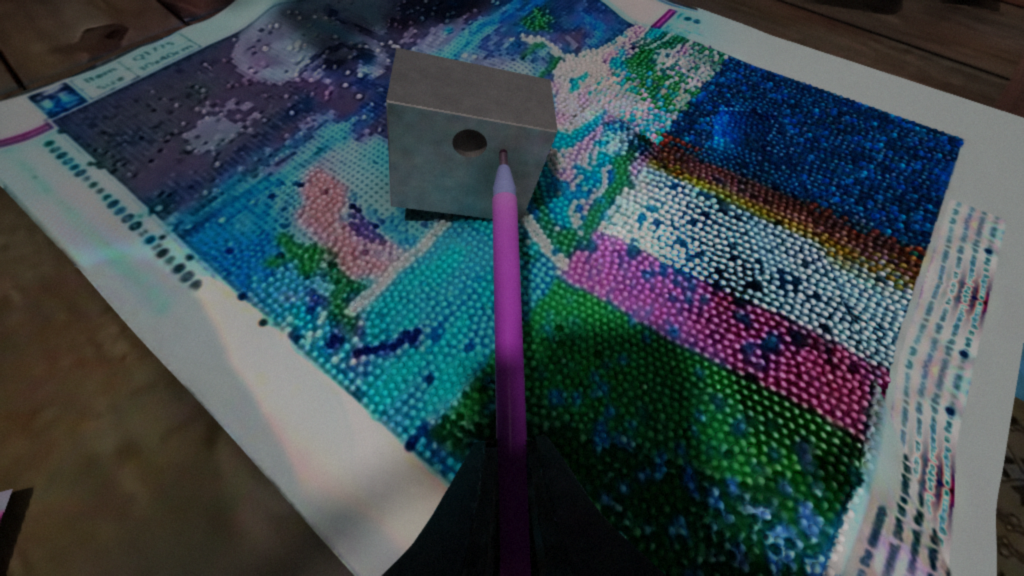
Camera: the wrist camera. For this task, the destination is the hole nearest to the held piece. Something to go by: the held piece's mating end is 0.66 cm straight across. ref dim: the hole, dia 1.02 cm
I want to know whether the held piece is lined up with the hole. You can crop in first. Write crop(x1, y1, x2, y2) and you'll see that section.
crop(420, 110, 580, 270)
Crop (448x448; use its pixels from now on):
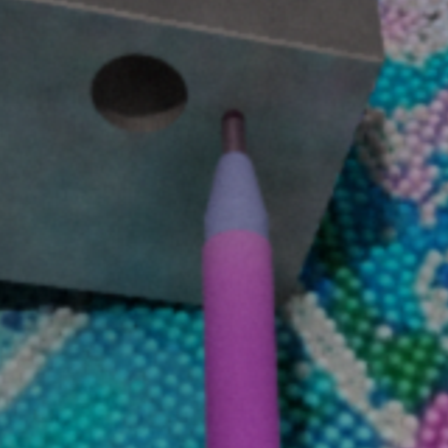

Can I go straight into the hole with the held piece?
Not yet. Swing the held piece's rear end 11° nearer to the camera, pivoting on its leading end. Shift the held piece 0.0100 m to the left and 0.0022 m nearer to the camera. Then push it straight in.

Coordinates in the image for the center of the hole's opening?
(139, 94)

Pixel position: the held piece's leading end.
(233, 116)

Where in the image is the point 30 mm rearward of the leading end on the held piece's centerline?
(240, 367)

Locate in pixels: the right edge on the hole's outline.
(187, 95)

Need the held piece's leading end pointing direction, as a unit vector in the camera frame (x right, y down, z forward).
[-0.03, -0.95, 0.33]

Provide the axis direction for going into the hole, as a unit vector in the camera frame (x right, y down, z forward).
[-0.04, -0.87, 0.50]

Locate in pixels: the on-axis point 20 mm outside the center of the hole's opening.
(135, 235)

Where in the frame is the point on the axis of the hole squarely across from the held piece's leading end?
(139, 97)

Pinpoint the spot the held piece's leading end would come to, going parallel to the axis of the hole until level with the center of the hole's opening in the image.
(233, 113)
